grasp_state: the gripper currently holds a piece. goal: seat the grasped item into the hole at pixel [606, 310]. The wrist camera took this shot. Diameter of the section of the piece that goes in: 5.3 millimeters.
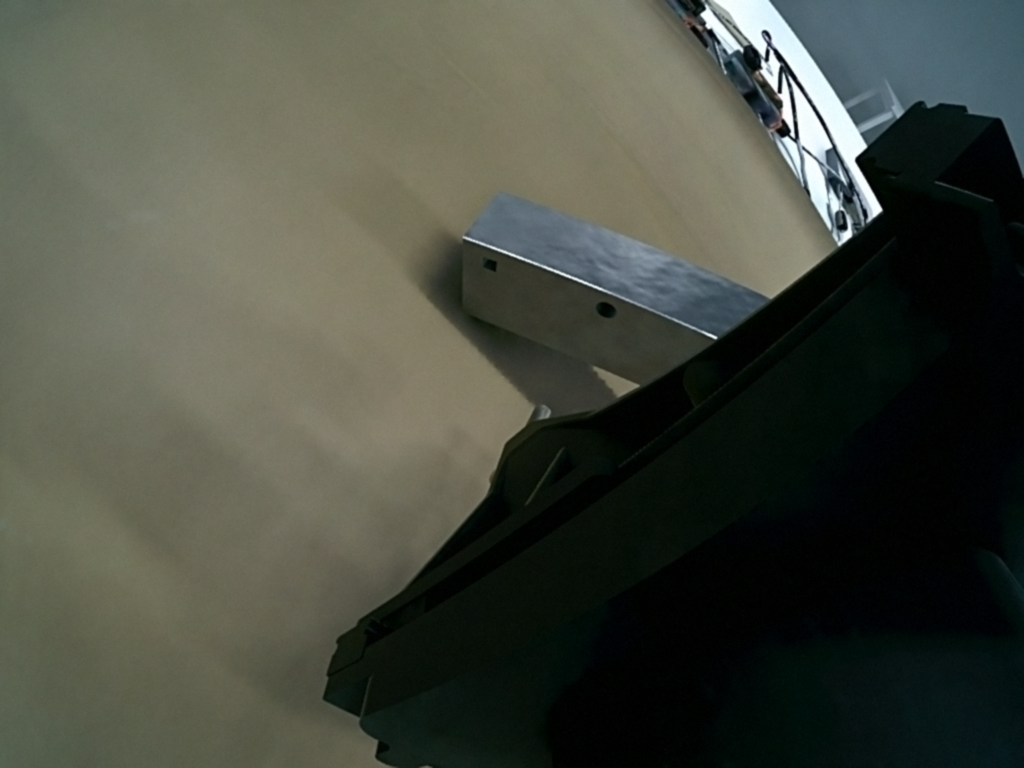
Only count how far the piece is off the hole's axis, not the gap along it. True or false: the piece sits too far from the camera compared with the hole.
True
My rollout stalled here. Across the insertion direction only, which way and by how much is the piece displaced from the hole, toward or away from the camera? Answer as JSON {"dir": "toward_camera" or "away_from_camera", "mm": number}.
{"dir": "away_from_camera", "mm": 16.0}
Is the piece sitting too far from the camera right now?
Yes
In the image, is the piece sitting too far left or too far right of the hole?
Left
